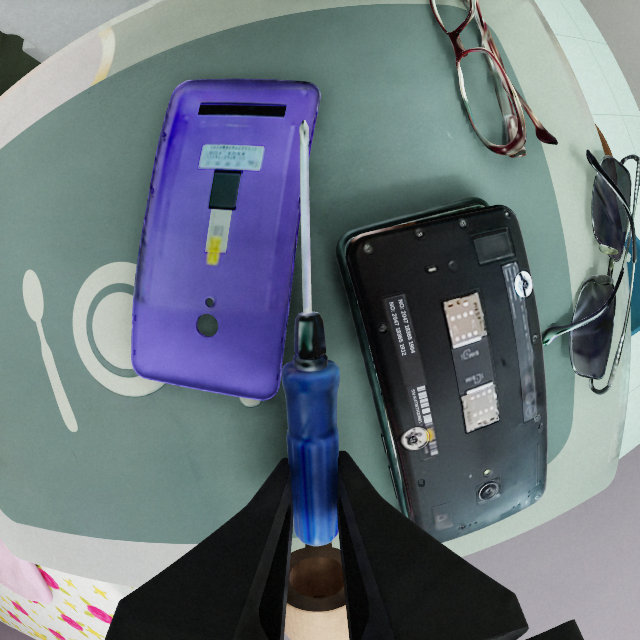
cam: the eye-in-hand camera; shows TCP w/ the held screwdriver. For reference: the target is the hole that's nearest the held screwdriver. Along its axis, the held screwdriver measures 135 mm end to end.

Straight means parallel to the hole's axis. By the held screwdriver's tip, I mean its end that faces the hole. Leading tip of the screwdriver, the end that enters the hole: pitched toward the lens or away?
Away
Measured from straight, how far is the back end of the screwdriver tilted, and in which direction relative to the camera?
5°, toward the camera
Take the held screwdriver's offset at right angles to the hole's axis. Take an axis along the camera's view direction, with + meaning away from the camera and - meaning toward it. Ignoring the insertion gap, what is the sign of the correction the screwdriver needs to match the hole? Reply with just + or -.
-
